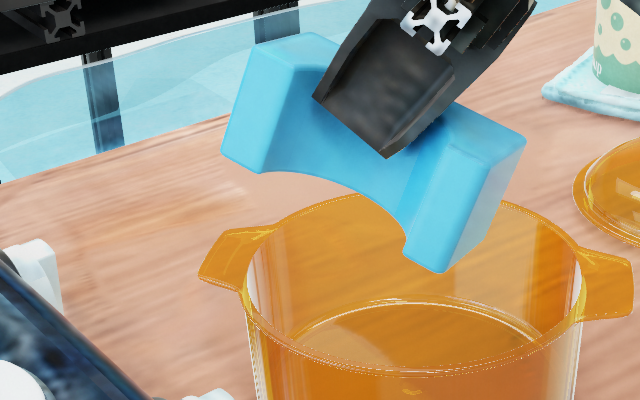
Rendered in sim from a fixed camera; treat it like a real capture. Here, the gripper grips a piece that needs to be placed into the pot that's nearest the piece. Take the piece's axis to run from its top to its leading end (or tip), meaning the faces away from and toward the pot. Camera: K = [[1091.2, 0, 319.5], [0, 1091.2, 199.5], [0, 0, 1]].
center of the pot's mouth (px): (411, 266)

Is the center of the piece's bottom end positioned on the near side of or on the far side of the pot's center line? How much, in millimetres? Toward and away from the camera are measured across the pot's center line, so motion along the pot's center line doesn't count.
4.5 mm to the far side
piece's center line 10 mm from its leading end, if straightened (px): (350, 161)

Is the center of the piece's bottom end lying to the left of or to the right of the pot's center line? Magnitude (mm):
14.7 mm left

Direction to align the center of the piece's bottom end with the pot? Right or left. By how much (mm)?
14.7 mm right
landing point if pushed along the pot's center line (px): (354, 258)
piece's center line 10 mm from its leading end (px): (364, 162)

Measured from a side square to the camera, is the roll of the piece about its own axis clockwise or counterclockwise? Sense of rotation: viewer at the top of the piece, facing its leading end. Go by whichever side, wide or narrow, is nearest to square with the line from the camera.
clockwise
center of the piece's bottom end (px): (351, 197)
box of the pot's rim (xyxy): [247, 191, 580, 365]
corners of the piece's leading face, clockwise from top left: (214, 153), (277, 128), (485, 240), (440, 278)
